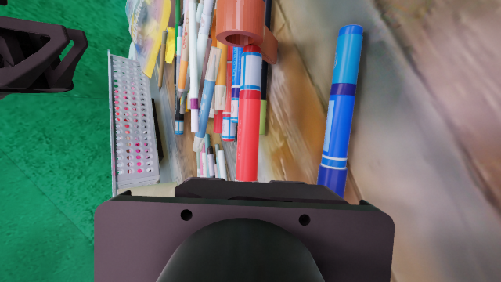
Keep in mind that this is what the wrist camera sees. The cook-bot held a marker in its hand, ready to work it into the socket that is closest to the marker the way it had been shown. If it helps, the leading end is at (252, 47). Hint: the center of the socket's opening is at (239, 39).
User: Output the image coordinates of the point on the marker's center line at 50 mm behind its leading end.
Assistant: (249, 114)
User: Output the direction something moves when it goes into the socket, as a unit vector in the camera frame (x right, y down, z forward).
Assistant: [0.05, -0.99, -0.11]
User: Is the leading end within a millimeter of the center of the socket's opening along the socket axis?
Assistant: yes
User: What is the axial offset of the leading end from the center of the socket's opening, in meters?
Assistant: 0.001 m
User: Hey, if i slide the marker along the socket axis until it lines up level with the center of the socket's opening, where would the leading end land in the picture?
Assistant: (252, 46)
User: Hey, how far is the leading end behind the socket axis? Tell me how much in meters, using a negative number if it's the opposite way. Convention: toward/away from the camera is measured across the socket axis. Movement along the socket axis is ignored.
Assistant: 0.013
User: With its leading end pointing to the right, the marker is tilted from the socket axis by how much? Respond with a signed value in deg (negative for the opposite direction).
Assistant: -0.3
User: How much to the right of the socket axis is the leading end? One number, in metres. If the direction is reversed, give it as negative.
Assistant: 0.009
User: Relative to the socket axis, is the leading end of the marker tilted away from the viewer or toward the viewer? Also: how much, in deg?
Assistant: away, 3.6 degrees
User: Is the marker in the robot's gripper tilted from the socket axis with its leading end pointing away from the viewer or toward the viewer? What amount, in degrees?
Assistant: away, 3.6 degrees
